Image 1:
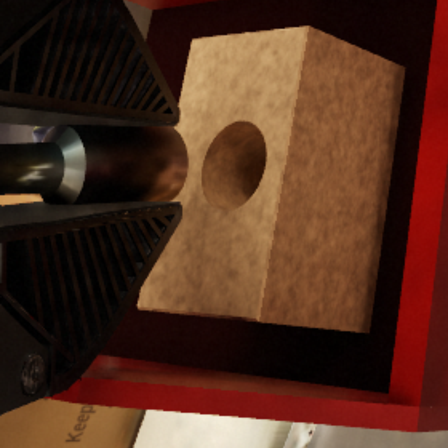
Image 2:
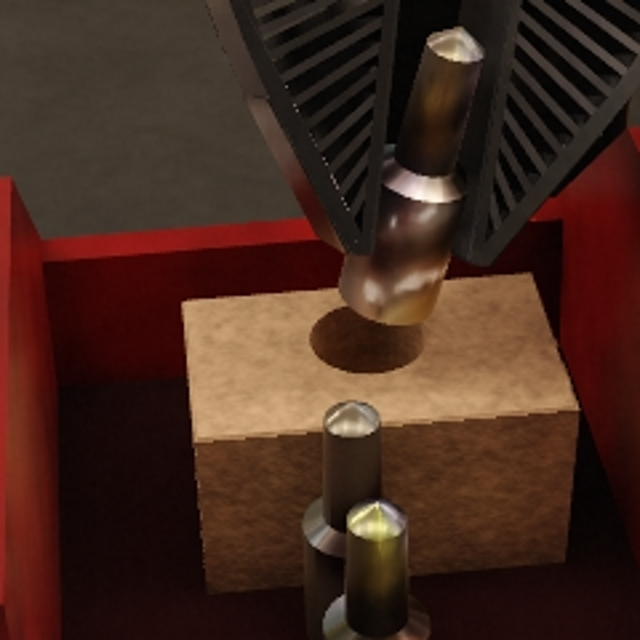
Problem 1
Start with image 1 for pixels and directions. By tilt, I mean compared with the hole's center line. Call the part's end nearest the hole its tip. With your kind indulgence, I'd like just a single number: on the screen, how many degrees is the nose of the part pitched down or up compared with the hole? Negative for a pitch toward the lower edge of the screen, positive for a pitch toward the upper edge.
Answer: +13°

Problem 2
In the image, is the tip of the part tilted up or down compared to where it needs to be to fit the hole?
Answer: up

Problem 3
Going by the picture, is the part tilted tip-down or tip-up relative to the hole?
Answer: tip-up

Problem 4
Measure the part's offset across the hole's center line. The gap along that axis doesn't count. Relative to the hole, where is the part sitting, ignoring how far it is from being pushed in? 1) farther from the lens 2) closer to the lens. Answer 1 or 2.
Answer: 1

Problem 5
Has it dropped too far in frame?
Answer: Yes
